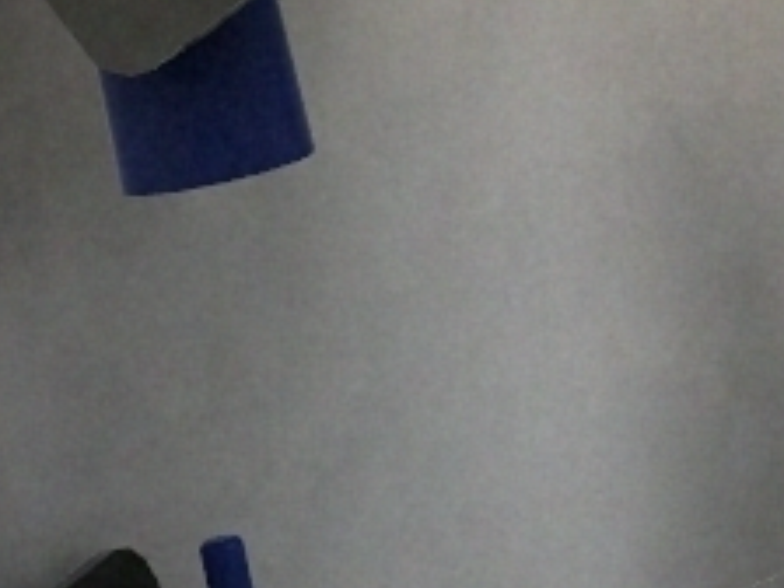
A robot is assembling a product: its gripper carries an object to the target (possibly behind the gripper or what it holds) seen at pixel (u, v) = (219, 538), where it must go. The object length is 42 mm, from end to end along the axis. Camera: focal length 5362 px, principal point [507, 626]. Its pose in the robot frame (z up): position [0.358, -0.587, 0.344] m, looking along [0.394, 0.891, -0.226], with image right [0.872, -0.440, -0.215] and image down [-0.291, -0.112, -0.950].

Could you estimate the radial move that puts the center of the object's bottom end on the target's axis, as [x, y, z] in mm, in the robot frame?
[-6.3, 5.9, 0.0]

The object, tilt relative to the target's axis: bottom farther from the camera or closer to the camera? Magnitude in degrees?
0°

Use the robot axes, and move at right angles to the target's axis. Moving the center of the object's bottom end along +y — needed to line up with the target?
yes

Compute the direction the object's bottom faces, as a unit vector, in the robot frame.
[-0.01, 0.00, -1.00]

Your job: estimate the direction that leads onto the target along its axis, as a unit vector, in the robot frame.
[0.00, 0.00, -1.00]

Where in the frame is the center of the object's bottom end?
[218, 170]

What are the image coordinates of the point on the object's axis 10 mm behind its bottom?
[195, 68]

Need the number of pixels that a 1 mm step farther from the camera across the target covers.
2.0

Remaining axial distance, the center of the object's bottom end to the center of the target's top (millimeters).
36 mm

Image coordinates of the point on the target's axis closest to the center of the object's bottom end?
[135, 185]

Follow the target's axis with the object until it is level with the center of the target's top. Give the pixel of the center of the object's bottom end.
[301, 525]

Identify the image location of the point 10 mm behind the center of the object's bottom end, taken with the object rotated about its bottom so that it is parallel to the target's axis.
[194, 68]
